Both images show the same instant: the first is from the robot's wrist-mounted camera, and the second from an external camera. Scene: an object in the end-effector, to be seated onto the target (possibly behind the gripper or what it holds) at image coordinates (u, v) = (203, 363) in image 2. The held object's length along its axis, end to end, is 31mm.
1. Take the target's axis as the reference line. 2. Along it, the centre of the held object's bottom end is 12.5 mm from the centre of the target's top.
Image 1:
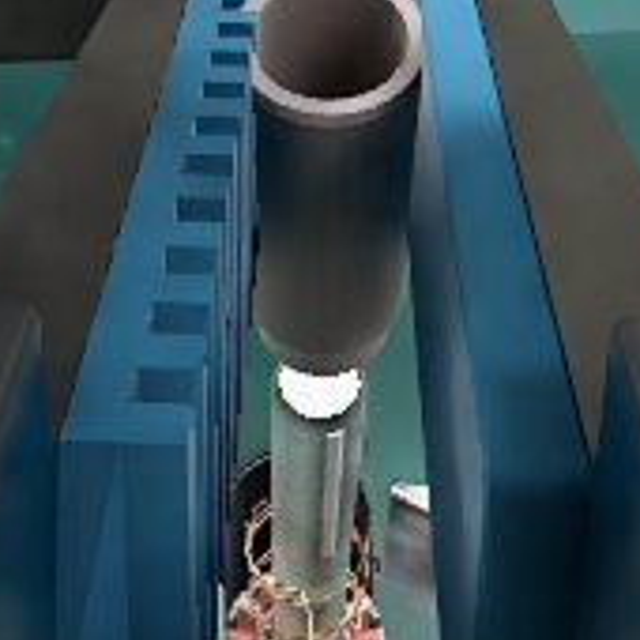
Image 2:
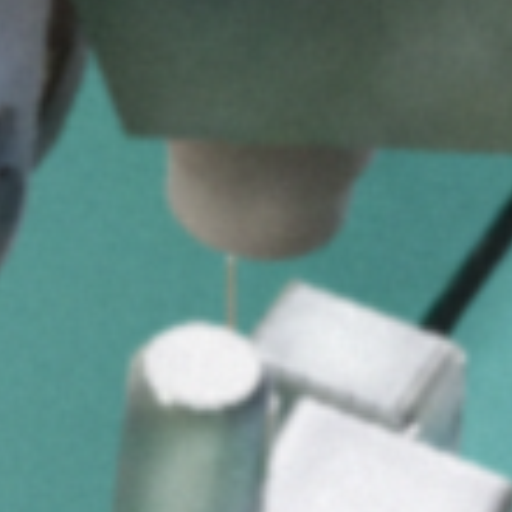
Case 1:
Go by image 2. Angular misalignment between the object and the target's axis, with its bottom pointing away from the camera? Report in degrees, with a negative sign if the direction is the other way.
1
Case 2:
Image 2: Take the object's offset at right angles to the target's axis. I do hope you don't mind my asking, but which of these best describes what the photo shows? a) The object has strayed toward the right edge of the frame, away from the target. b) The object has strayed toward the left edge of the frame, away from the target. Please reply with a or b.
a
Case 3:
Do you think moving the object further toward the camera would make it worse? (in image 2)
Yes
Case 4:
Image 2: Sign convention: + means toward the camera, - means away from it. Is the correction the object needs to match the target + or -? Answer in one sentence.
The correction is -.
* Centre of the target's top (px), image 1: x=319, y=380
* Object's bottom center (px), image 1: x=323, y=317
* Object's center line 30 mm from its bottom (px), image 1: x=328, y=43
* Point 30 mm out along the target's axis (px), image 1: x=330, y=144
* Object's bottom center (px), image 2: x=257, y=196
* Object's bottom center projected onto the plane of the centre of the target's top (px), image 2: x=233, y=377
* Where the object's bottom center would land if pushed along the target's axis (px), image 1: x=319, y=401
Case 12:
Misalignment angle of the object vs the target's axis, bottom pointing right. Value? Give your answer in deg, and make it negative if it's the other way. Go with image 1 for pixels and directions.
1
